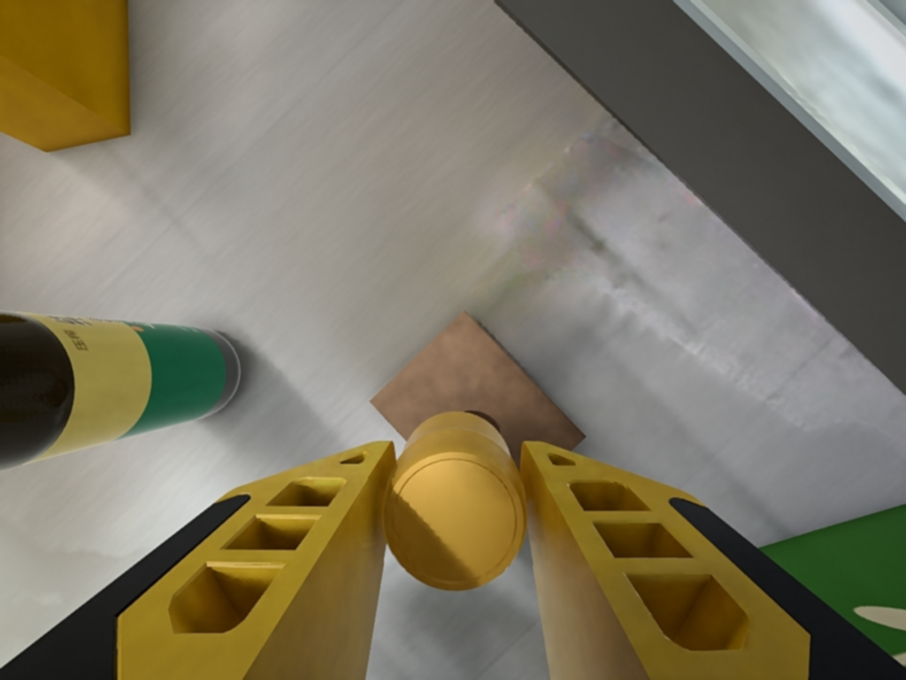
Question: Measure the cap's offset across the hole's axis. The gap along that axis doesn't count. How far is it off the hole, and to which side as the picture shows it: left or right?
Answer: 6 mm to the left
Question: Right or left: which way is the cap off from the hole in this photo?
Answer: It's off to the left.
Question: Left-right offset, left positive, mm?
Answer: 6 mm
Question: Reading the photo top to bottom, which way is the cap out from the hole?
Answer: Toward the top
